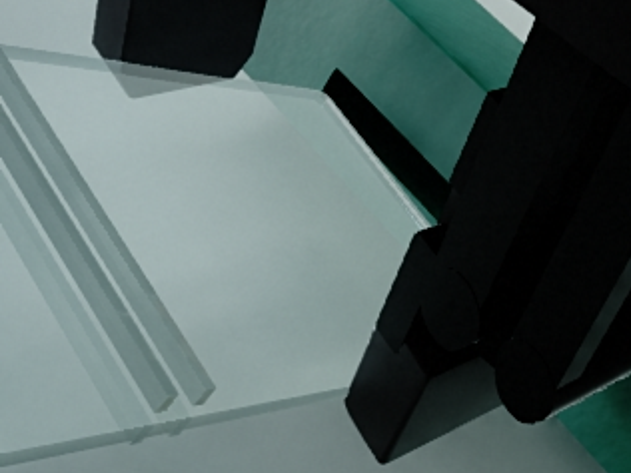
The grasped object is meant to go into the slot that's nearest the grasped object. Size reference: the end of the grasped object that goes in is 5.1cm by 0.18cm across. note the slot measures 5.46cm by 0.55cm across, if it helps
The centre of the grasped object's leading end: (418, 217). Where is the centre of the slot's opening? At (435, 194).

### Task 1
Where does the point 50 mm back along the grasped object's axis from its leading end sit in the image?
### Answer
(100, 217)

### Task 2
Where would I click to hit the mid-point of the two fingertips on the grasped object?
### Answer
(288, 221)

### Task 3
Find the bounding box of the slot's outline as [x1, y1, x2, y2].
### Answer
[319, 66, 571, 340]

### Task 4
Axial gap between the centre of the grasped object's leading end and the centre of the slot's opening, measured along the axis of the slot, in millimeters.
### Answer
5 mm

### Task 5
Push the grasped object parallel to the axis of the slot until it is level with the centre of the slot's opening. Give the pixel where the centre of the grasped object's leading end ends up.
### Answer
(440, 216)

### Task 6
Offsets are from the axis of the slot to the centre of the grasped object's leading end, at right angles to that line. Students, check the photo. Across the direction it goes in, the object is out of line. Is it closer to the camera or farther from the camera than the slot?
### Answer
Closer

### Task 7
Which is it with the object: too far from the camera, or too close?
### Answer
Too close to the camera, 1 mm.

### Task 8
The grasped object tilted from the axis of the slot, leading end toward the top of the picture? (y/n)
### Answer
no

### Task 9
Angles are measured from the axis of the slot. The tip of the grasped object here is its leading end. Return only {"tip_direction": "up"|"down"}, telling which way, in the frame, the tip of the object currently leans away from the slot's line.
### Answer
{"tip_direction": "down"}

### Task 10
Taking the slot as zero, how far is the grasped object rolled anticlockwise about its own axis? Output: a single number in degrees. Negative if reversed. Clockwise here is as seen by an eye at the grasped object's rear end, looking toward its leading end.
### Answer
-5

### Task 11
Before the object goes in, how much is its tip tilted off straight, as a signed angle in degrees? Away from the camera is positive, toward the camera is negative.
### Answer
+3°
